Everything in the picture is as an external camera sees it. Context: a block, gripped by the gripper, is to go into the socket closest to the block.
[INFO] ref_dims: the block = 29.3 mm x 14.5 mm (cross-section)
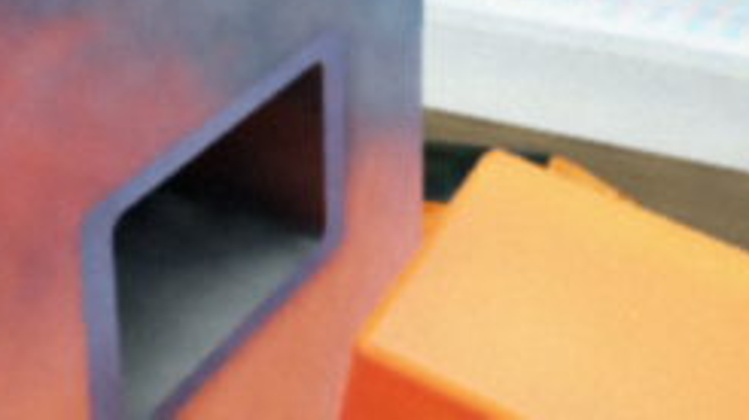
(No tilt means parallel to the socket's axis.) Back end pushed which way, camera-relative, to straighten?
Toward the camera.
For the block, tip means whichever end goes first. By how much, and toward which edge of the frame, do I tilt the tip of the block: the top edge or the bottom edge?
9° toward the bottom edge
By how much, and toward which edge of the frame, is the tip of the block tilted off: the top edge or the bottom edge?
9° toward the top edge
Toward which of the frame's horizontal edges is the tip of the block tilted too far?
Toward the top edge
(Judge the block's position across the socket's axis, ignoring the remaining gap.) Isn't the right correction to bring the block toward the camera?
Yes
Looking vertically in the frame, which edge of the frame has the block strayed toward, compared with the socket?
The bottom edge
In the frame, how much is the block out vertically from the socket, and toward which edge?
1.4 mm, toward the bottom edge
